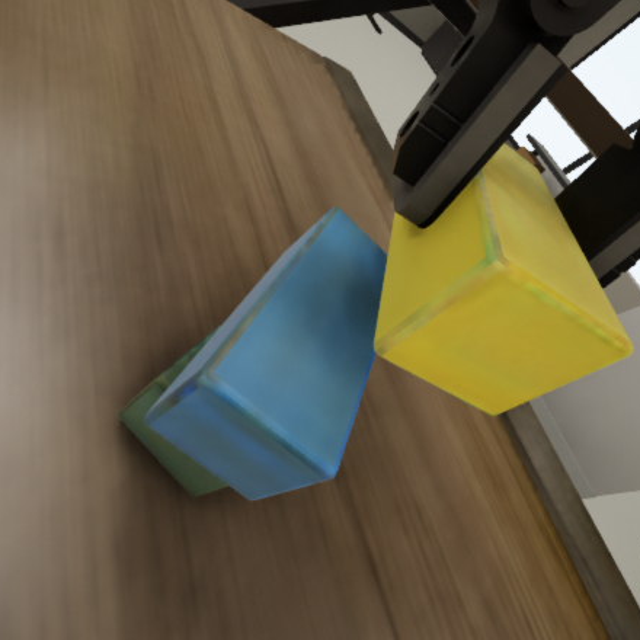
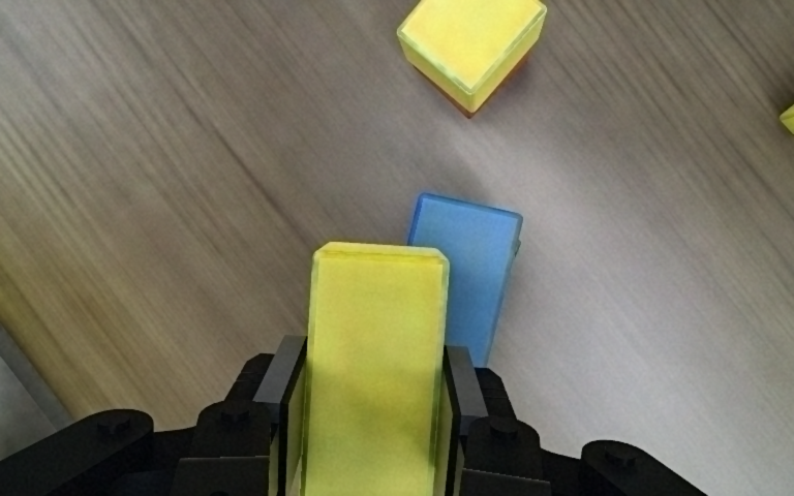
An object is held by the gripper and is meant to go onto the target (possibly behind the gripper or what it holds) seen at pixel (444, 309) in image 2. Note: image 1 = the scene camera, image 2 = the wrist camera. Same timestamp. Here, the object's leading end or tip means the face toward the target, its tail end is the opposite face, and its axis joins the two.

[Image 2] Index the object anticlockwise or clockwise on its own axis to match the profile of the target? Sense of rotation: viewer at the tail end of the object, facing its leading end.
clockwise

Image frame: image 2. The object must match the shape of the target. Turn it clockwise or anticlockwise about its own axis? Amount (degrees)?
clockwise, 9 degrees

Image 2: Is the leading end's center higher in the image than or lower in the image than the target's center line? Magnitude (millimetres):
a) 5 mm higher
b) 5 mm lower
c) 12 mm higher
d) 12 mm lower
d

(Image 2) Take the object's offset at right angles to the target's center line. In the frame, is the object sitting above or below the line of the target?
Below

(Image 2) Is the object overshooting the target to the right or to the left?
left

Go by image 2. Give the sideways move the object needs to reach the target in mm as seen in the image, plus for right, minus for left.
+17 mm

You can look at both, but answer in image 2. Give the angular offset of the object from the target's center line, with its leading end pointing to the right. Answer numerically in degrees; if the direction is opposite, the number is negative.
-8

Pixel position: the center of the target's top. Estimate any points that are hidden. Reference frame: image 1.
(337, 304)

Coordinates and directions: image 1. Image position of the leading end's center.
(434, 272)

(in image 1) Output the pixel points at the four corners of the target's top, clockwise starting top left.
(336, 202), (404, 269), (341, 484), (200, 374)

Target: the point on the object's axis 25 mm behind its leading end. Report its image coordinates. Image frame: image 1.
(511, 208)

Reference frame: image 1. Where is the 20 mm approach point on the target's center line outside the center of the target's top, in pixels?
(399, 262)

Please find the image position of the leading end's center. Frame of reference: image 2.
(375, 363)

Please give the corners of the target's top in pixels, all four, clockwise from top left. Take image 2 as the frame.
(416, 191), (523, 214), (473, 427), (369, 399)

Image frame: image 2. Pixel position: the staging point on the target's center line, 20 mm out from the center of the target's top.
(440, 320)

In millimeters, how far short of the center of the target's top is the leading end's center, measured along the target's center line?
15 mm

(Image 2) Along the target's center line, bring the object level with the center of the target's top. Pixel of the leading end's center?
(384, 351)

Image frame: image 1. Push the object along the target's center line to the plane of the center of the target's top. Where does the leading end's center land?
(393, 298)

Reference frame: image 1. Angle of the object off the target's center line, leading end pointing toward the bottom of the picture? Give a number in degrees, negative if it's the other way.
+7

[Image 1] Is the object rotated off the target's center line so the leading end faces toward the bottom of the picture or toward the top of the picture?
down
